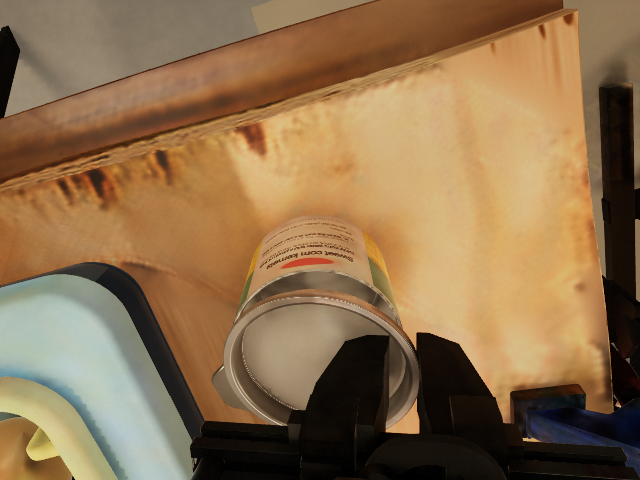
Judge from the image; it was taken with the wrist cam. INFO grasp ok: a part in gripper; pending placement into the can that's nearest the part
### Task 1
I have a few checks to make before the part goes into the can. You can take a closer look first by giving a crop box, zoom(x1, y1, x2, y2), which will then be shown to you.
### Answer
zoom(180, 130, 520, 470)
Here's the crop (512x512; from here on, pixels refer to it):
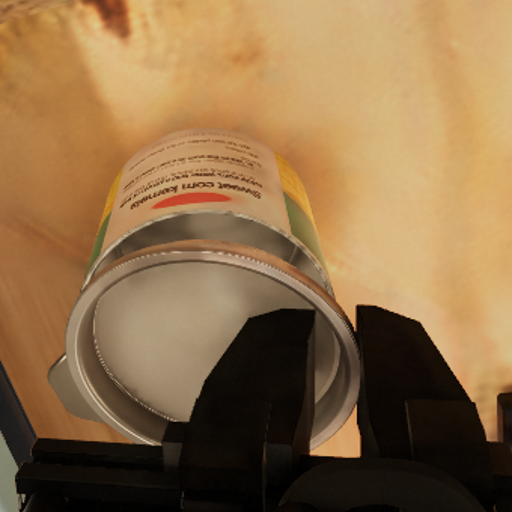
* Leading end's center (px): (215, 339)
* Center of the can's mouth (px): (207, 326)
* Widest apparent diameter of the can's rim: 251 px
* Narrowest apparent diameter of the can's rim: 212 px
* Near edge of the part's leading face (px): (213, 237)
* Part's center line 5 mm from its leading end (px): (212, 356)
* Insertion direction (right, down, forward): [0.00, -0.38, 0.93]
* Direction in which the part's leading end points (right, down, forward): [0.14, -0.51, 0.85]
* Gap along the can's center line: 9.7 mm
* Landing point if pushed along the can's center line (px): (215, 315)
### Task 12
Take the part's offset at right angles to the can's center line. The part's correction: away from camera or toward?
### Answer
Away from the camera.
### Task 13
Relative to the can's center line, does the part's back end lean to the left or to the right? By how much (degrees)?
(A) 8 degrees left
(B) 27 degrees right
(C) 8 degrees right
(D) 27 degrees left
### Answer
A
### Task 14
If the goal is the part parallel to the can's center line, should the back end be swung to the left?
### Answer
No
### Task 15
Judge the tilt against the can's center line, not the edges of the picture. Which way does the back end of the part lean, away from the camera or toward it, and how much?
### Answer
Away from the camera, 9 degrees.
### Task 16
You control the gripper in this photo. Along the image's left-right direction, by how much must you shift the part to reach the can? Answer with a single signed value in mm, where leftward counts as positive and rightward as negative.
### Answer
+1.9 mm
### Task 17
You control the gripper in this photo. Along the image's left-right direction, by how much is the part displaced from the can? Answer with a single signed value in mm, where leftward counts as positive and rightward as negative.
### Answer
-1.9 mm
